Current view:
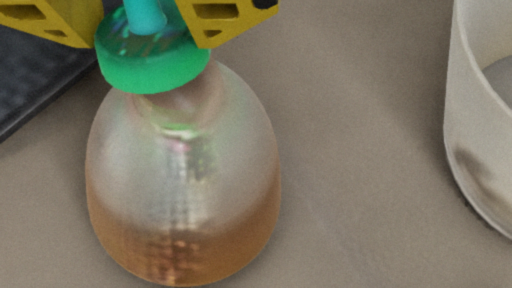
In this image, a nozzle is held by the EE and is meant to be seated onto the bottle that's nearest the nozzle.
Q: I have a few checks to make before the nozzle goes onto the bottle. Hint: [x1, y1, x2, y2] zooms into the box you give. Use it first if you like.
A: [70, 0, 280, 210]
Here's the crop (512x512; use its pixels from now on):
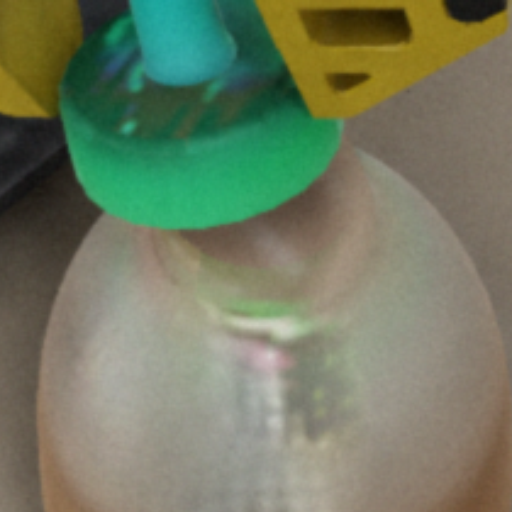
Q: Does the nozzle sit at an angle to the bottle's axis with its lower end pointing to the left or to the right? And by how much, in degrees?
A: right, 6°
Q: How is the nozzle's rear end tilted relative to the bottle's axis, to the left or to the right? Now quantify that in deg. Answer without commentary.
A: left, 6°
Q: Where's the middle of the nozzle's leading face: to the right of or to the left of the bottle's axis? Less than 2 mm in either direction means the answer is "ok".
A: left
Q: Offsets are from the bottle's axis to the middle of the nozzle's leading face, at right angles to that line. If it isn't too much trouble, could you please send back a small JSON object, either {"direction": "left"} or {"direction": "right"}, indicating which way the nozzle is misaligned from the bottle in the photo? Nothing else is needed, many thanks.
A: {"direction": "left"}
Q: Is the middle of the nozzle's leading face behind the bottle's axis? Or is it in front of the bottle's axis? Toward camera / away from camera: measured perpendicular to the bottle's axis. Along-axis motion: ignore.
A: behind
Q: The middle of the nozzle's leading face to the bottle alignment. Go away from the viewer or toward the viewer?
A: toward
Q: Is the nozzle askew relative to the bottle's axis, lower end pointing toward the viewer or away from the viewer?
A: toward
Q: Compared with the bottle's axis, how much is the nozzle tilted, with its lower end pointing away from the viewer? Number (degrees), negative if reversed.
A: -19
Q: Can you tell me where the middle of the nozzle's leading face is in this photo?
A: (210, 145)
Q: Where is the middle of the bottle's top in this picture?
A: (261, 180)
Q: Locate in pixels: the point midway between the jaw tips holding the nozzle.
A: (198, 81)
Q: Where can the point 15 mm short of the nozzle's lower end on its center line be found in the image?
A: (185, 42)
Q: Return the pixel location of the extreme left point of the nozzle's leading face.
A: (76, 168)
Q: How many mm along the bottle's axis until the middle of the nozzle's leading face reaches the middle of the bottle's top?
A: 6.1 mm
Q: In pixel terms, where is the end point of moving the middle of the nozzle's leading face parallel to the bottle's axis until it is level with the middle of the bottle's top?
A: (213, 173)
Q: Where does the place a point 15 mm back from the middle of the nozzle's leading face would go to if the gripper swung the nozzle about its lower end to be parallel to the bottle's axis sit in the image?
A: (202, 71)
